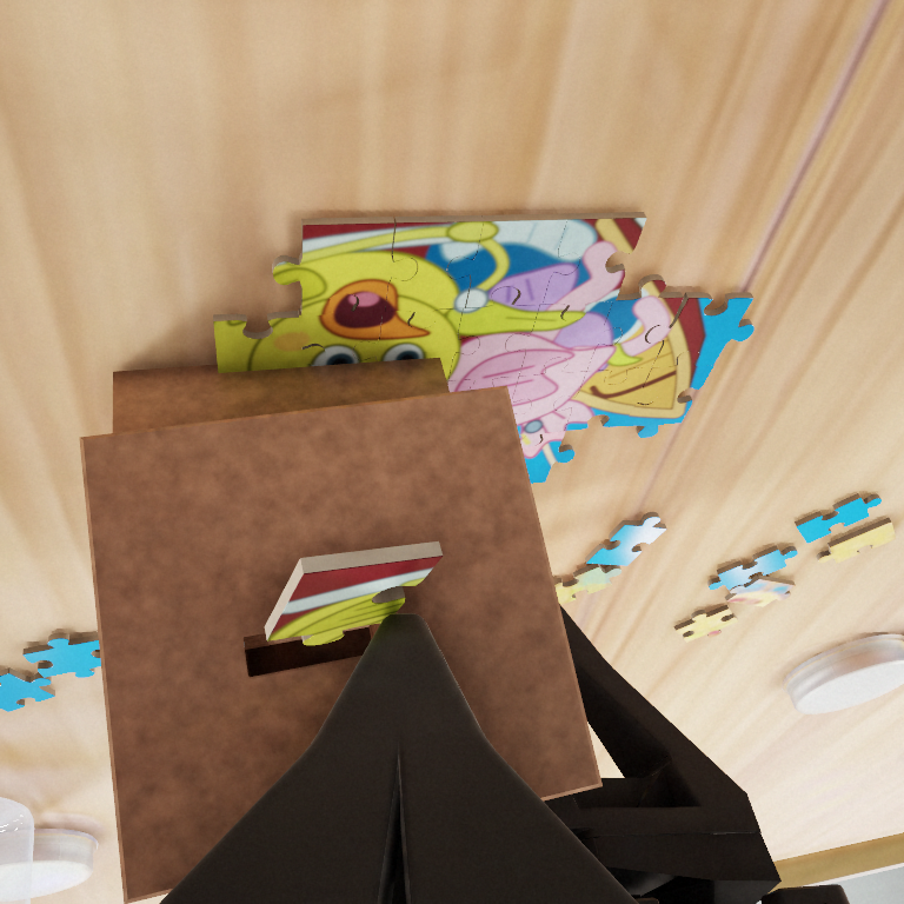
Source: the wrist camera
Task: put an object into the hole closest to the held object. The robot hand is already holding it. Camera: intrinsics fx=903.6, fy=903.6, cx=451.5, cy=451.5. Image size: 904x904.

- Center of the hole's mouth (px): (316, 643)
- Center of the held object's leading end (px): (318, 637)
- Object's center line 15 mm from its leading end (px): (349, 593)
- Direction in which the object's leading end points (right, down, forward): [-0.34, 0.49, 0.80]
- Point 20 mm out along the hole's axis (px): (328, 623)
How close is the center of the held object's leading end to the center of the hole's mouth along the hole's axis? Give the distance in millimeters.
Hard to tell when looking along the axis: about 0 to 14 mm. A side view would settle it.
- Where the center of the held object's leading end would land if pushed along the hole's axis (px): (315, 644)
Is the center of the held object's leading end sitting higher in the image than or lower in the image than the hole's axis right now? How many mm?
0 mm
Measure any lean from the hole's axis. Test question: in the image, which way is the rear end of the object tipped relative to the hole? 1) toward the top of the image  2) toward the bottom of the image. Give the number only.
1
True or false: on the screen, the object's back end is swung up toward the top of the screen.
True
